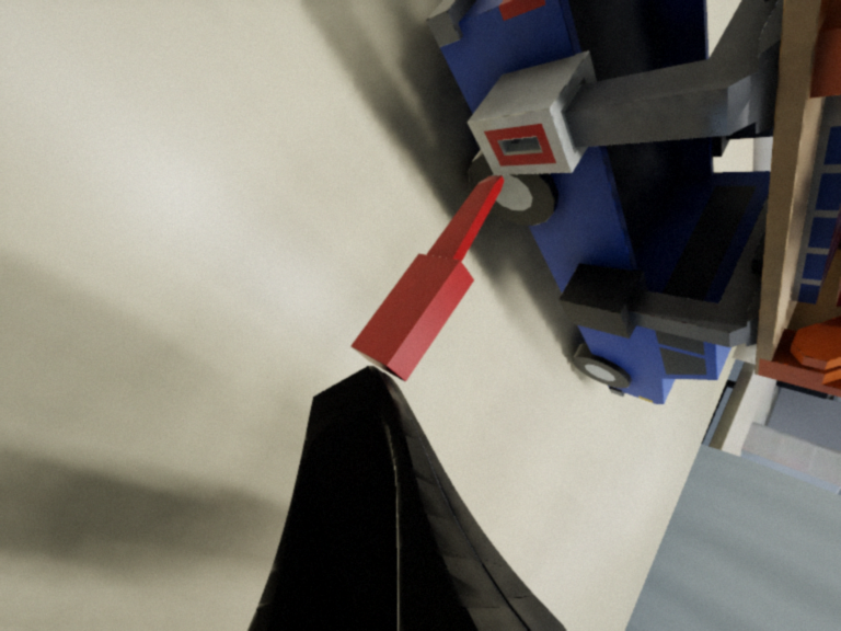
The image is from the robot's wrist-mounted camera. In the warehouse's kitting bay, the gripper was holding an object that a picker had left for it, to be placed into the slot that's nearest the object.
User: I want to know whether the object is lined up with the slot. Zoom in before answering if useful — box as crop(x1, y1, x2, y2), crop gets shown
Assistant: crop(420, 130, 560, 270)
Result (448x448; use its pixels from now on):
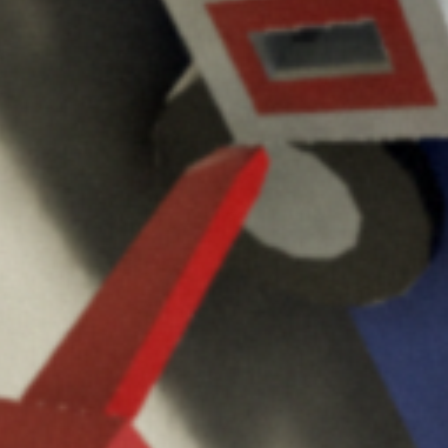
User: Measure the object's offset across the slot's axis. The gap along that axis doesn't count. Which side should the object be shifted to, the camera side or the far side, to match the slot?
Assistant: The camera side, 8.9 mm.
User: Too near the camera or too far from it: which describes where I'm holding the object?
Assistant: Too far from it.
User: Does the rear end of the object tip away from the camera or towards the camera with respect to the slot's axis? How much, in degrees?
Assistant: 0 deg
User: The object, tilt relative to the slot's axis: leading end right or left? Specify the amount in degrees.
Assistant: 0 deg
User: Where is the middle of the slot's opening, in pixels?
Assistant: (318, 53)
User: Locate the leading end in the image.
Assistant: (244, 153)
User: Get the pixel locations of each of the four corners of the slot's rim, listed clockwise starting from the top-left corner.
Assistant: (252, 37), (370, 24), (388, 69), (271, 79)
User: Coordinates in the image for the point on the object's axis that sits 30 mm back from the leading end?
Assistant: (86, 374)
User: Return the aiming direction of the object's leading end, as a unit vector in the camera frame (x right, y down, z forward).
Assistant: [0.56, -0.79, 0.25]
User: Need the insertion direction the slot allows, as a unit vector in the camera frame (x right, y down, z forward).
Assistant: [0.55, -0.80, 0.25]
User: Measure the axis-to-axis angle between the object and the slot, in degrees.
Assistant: 0 deg
